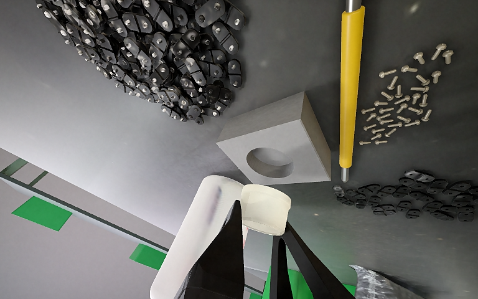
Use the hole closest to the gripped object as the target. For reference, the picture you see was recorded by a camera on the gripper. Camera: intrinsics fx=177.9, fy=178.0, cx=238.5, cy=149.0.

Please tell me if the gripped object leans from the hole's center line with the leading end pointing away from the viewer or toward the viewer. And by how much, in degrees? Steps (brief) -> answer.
Leading end at (266, 194)
20 mm back along its center line: (261, 219)
If it were straight, that would be at (260, 218)
The difference has a component of 1.1 px away from the viewer
At about 0.46 px/mm, that's 1.1 / 0.46 = 2.4 mm
Its back end leans asin(2.4 / 20) = 7° that way, so its leading end points toward the viewer
So: 7° toward
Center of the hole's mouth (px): (269, 164)
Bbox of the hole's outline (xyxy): [246, 147, 294, 178]
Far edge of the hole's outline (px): (266, 176)
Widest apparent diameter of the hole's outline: 49 px
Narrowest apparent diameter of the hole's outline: 29 px
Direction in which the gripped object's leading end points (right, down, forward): [0.28, -0.81, 0.52]
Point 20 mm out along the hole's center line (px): (264, 182)
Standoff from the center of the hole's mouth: 29.1 mm
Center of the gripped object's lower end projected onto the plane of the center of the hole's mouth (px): (272, 166)
